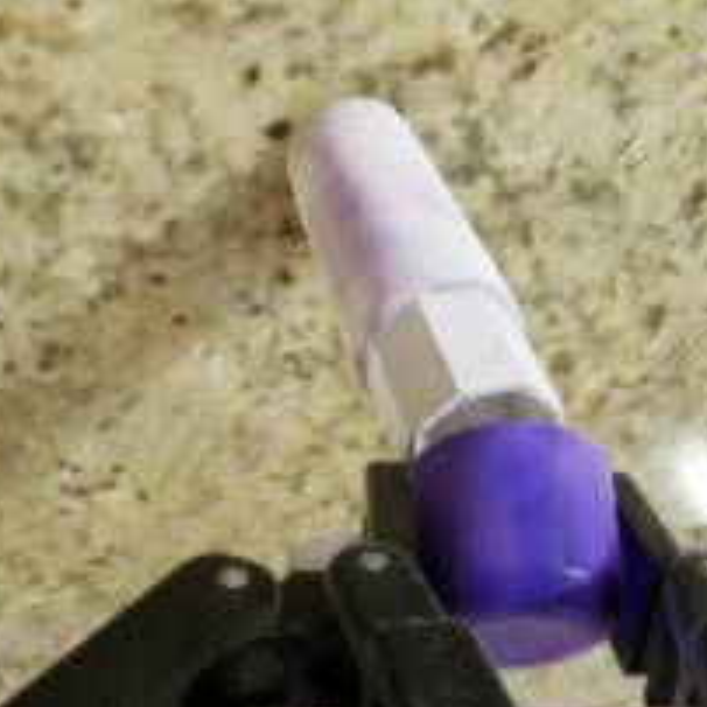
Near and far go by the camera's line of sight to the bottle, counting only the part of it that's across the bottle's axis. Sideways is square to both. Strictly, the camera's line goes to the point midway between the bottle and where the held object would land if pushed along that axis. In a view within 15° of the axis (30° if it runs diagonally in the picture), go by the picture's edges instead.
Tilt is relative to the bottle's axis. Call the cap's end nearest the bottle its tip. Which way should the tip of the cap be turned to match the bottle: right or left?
Left

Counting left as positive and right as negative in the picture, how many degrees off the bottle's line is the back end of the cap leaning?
17°

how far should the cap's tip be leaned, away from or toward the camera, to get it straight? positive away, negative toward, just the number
+6°

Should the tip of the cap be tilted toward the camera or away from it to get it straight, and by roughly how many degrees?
Away from the camera, 6°

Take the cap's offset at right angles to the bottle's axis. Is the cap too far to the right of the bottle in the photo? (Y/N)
Y

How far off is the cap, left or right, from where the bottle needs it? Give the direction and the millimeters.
1 mm right

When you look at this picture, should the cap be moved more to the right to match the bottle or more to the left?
left
